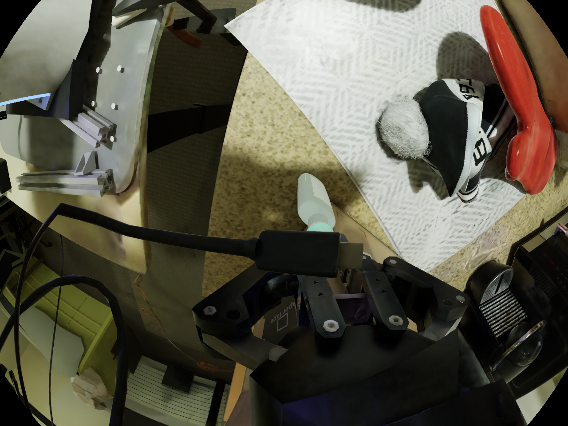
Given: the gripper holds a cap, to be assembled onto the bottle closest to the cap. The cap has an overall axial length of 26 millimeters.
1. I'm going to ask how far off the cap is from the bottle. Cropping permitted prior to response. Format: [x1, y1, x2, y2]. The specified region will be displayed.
[270, 180, 370, 280]
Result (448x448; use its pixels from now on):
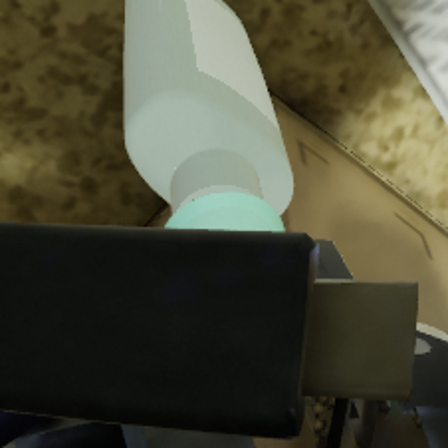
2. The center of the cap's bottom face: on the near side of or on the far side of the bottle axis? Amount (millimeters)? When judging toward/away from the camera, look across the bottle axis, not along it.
0.2 mm to the far side
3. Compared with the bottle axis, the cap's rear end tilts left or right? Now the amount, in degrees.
1° right
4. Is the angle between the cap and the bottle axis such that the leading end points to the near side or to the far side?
Near side
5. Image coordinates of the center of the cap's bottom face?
(222, 238)
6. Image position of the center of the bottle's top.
(220, 225)
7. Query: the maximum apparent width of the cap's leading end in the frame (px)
124
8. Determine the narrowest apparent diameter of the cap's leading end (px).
90
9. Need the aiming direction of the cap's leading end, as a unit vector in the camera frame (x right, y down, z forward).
[0.01, -0.61, 0.80]
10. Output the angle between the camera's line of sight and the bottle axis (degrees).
34
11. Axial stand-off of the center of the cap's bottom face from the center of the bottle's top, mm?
4.0 mm
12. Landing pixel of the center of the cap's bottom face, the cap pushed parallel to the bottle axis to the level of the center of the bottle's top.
(220, 226)
